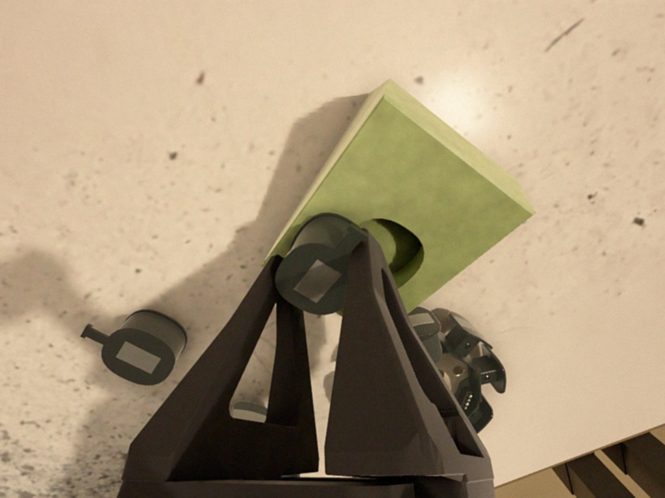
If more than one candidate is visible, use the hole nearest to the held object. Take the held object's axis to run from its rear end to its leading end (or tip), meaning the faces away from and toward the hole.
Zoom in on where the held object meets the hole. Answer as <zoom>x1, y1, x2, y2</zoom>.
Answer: <zoom>170, 70, 450, 350</zoom>
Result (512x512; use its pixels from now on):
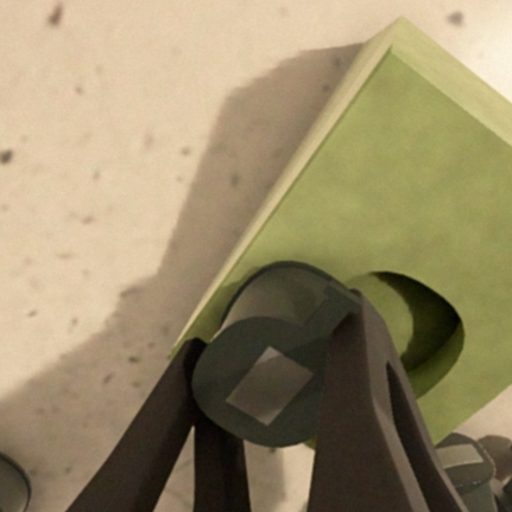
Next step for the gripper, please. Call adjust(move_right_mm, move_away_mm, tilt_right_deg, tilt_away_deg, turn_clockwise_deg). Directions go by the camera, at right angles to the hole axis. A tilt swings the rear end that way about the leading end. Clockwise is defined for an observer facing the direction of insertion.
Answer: adjust(19.3, -0.3, 1, -2, 0)
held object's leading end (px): (290, 326)
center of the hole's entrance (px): (377, 346)
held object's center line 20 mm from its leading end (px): (268, 386)
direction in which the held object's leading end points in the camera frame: [0.21, -0.58, 0.79]
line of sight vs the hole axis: 36°
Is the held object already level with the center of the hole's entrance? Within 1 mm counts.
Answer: yes
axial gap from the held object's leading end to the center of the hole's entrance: 0 mm
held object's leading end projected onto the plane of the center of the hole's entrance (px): (291, 325)
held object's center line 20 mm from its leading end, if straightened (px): (270, 384)
